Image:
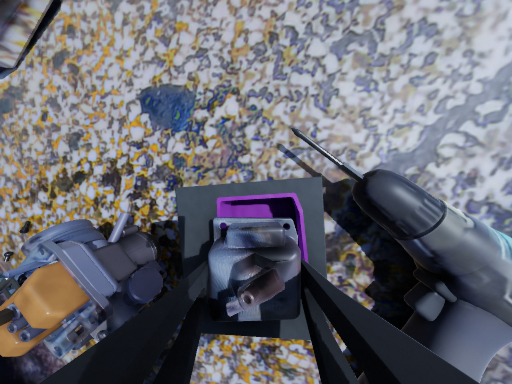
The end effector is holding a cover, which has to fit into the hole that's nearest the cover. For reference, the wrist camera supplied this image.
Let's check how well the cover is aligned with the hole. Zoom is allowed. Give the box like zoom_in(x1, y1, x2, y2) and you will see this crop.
zoom_in(180, 130, 380, 330)
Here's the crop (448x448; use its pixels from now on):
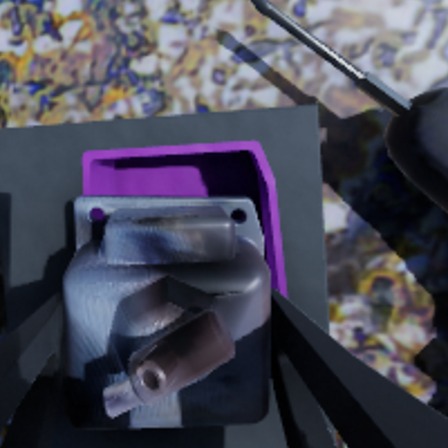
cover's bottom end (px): (170, 301)
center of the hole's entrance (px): (183, 258)
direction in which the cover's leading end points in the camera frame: [-0.01, -0.05, 1.00]
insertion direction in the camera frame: [0.14, -0.06, 0.99]
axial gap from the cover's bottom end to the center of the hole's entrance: 5.8 mm
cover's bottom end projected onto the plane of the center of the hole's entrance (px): (172, 292)
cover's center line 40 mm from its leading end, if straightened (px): (142, 404)

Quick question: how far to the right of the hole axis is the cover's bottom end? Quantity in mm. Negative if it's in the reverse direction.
-0.9

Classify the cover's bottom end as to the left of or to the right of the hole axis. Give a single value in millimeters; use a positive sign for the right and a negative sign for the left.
-0.9

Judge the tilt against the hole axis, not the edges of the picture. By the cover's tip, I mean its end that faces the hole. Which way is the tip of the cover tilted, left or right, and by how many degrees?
Left, 8 degrees

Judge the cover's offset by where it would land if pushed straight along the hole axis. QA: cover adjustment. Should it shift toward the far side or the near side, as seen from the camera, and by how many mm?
Near side, 12.1 mm

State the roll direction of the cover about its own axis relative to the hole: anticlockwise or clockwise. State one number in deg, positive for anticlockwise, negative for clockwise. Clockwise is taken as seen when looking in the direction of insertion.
-5
